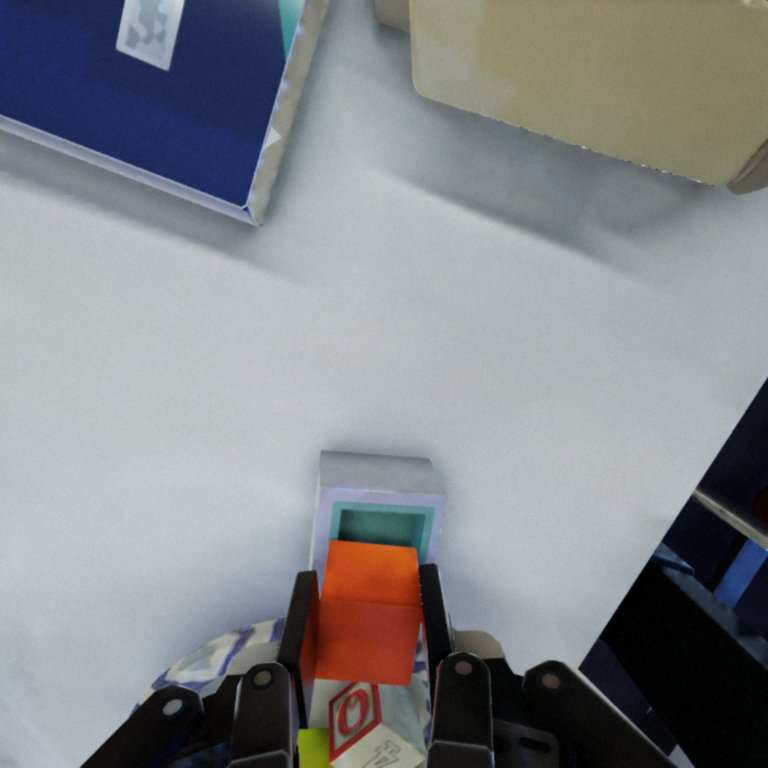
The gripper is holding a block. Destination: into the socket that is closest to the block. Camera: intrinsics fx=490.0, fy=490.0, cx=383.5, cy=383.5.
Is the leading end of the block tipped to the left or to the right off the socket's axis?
Right
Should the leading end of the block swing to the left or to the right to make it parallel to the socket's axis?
Left
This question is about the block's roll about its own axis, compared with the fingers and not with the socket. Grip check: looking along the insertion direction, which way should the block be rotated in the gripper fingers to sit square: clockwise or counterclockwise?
Counterclockwise
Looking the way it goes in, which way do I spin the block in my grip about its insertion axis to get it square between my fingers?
Counterclockwise
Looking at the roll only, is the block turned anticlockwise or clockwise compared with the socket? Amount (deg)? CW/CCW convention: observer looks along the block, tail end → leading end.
Anticlockwise, 1°
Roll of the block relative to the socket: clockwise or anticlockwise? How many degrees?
Anticlockwise, 1°
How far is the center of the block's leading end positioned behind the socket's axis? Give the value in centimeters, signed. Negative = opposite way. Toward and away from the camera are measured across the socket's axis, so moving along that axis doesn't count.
0.59
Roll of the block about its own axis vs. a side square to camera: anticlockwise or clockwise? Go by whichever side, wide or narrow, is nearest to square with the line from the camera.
Clockwise
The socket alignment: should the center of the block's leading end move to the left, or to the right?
Right
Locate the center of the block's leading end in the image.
[368, 578]
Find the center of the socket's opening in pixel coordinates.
[378, 548]
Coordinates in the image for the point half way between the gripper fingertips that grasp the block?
[368, 593]
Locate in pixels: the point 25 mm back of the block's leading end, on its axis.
[367, 633]
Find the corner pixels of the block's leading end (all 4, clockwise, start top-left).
[329, 538], [416, 546], [405, 616], [322, 608]
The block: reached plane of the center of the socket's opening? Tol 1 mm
No
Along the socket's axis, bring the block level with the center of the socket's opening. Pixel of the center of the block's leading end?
[366, 565]
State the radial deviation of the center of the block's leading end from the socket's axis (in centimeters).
0.79 cm
